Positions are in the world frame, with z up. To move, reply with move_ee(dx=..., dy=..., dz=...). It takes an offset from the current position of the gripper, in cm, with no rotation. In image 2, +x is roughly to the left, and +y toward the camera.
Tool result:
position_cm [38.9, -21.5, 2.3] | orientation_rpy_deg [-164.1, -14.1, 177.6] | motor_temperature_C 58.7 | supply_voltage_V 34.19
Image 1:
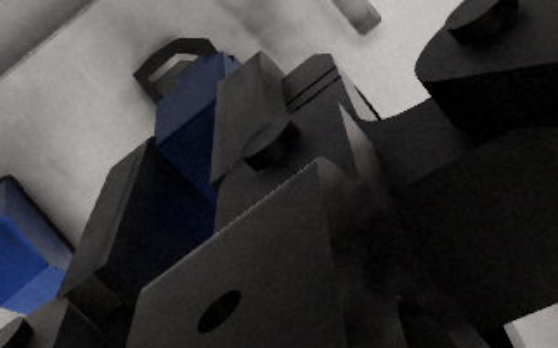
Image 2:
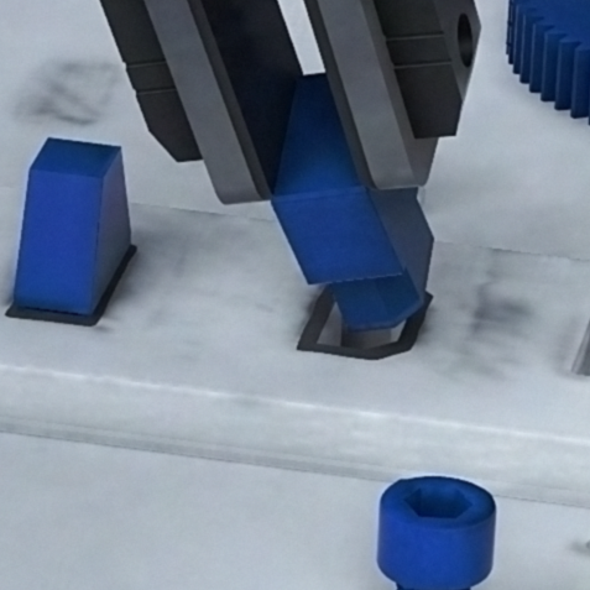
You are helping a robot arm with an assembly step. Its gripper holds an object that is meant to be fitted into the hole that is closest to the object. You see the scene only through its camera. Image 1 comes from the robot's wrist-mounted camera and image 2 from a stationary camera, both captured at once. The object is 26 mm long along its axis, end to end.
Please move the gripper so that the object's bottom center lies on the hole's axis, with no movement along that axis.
move_ee(dx=0.3, dy=-0.3, dz=0.0)
